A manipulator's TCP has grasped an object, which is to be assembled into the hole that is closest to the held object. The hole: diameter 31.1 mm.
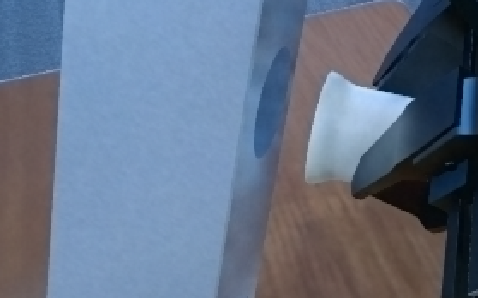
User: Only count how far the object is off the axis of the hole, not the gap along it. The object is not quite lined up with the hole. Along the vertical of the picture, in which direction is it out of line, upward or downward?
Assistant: Downward
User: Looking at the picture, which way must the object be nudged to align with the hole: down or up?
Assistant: Up
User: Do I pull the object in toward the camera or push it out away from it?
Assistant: Push it out away from the camera, 3.6 mm.
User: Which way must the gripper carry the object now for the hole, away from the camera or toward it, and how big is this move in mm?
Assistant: Away from the camera, 3.6 mm.
